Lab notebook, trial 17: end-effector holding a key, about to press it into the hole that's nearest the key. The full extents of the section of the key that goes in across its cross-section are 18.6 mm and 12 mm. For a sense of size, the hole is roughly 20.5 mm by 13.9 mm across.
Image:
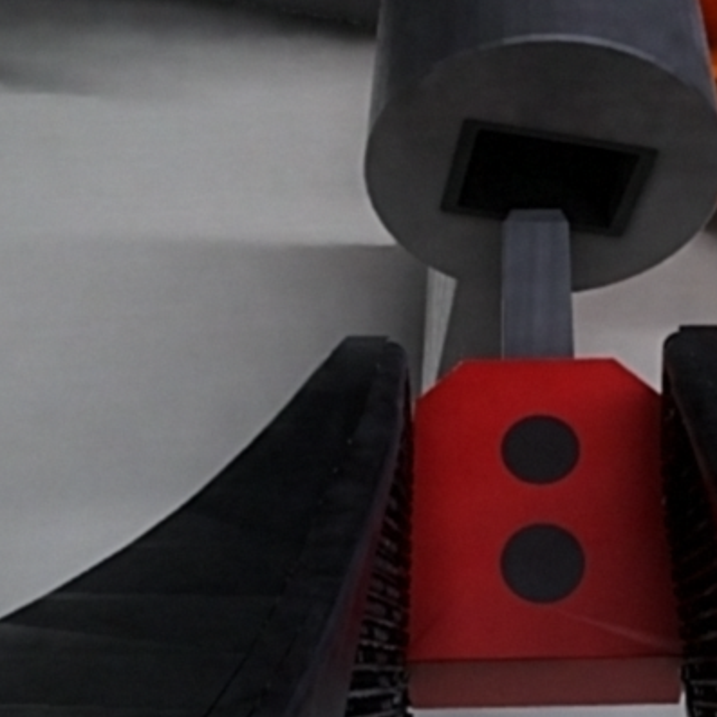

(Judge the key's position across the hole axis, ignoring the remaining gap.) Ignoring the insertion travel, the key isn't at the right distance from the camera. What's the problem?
It's too far from the camera.
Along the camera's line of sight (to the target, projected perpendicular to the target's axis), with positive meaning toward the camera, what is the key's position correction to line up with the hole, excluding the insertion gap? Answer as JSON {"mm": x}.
{"mm": 2}
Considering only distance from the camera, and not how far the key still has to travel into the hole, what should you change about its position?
Move it closer to the camera
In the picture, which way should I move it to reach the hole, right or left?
right
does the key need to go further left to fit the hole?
no
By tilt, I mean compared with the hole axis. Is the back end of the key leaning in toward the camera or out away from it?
away
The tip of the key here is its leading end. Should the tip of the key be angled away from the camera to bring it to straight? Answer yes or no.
yes
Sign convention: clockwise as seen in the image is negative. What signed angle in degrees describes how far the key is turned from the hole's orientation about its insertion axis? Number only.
14
